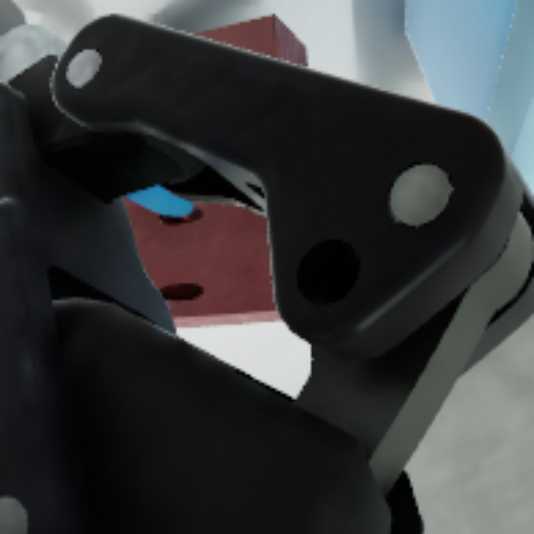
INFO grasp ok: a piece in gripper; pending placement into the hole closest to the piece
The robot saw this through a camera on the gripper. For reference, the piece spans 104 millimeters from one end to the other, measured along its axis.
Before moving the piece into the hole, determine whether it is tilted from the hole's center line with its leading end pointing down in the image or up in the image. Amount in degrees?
Down, 4.9°

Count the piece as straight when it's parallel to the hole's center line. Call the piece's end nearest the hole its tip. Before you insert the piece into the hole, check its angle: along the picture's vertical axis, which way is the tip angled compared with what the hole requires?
Down

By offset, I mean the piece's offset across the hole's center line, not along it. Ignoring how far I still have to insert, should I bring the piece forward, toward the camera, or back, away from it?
I should bring it back.

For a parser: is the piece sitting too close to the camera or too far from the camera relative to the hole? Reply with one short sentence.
It is too close to the camera.

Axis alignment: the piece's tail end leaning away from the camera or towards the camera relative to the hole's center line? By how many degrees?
Away, 3.2°
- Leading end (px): [183, 212]
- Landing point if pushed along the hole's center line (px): [200, 219]
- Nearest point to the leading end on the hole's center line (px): [163, 208]
